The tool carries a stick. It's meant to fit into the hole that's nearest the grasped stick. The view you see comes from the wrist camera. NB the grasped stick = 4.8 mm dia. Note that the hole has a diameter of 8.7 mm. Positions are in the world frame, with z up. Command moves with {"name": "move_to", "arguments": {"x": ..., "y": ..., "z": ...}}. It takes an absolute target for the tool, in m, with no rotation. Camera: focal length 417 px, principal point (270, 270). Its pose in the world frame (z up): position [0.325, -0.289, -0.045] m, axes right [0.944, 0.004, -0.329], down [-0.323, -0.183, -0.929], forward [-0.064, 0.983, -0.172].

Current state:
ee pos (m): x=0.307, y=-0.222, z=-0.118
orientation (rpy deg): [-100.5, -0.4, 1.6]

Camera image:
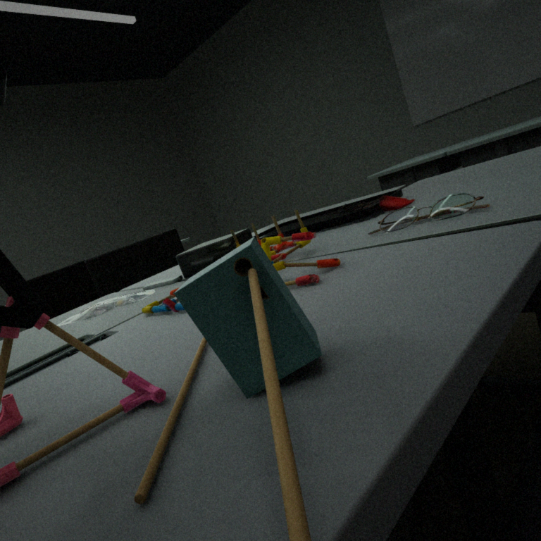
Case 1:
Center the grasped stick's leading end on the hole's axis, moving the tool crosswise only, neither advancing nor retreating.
{"name": "move_to", "arguments": {"x": 0.303, "y": -0.222, "z": -0.114}}

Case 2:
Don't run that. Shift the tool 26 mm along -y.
{"name": "move_to", "arguments": {"x": 0.307, "y": -0.248, "z": -0.118}}
